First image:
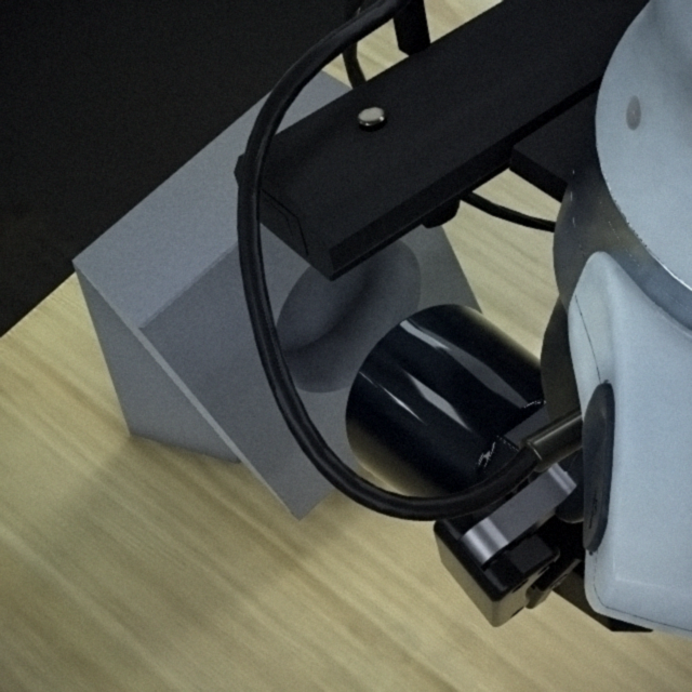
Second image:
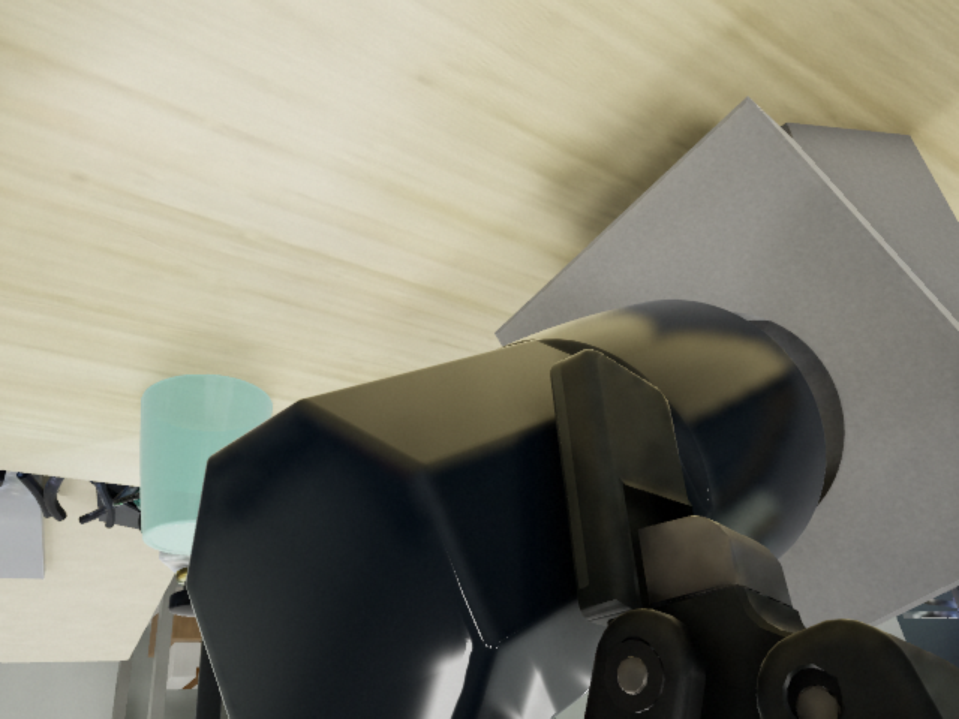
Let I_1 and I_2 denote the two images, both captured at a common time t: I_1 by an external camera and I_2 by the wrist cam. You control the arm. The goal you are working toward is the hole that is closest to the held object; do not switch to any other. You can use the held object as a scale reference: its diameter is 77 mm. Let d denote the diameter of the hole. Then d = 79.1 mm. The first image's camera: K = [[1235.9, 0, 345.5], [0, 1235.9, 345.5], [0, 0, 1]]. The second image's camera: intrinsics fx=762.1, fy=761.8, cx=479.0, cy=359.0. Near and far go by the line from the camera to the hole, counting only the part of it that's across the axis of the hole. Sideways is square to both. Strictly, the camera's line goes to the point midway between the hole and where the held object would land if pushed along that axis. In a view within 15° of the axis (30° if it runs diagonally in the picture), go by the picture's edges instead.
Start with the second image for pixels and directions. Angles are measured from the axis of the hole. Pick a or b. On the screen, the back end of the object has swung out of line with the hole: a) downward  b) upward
a
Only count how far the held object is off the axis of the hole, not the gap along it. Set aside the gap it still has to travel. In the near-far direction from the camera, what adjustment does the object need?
Move it farther from the camera.
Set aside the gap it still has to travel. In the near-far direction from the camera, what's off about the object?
It's too near the camera.
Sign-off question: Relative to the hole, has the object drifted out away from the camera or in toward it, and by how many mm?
In toward the camera, 9.7 mm
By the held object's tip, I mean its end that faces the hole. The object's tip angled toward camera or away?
away
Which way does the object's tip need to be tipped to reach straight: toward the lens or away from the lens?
Toward the lens, by 2°.
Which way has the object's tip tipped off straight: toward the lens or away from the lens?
Away from the lens, by 2°.
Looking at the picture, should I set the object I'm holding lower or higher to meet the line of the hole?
higher
